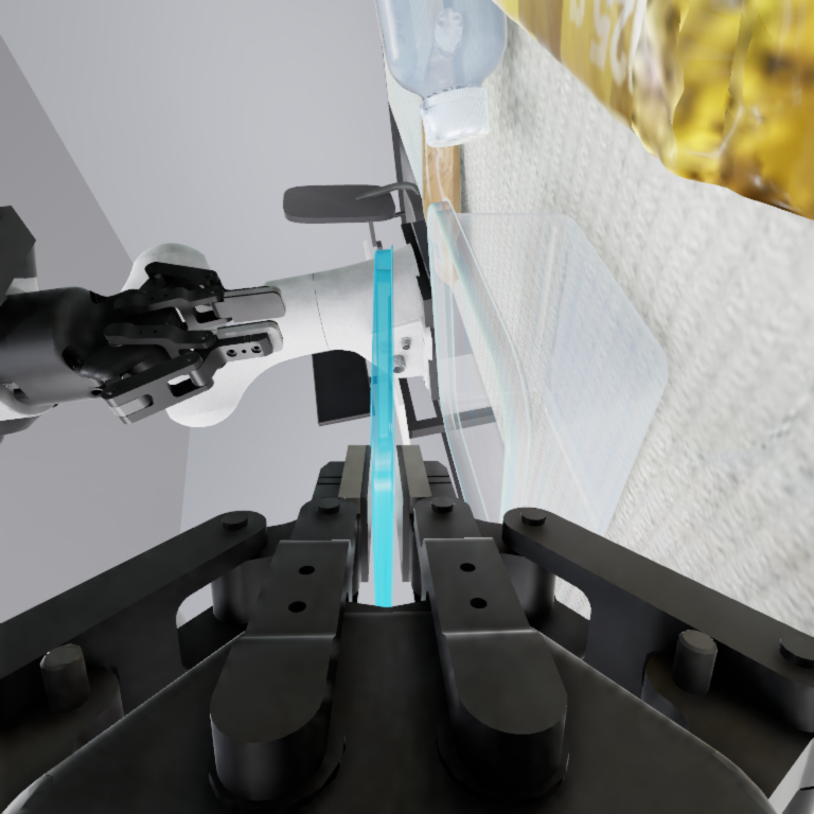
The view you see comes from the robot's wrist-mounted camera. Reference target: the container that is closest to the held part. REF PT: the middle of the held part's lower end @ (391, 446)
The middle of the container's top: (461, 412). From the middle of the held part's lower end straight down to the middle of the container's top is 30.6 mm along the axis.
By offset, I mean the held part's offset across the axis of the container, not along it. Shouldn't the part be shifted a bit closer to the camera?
Yes
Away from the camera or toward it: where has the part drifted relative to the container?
Away from it
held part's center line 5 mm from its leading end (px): (380, 446)
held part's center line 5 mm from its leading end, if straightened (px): (380, 449)
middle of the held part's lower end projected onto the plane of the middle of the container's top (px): (462, 433)
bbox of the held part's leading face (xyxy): [390, 221, 395, 645]
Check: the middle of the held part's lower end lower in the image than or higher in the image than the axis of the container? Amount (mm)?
lower, 8.4 mm
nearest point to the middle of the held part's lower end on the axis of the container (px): (388, 426)
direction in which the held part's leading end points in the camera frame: [1.00, 0.00, 0.04]
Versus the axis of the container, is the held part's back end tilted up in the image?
yes
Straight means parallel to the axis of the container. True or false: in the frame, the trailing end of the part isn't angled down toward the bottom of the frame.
True
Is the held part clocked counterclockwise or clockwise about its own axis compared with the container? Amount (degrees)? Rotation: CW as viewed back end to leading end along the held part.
counterclockwise, 2 degrees
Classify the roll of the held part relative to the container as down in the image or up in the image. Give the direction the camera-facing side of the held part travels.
up
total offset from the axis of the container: 14.0 mm
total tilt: 11 degrees
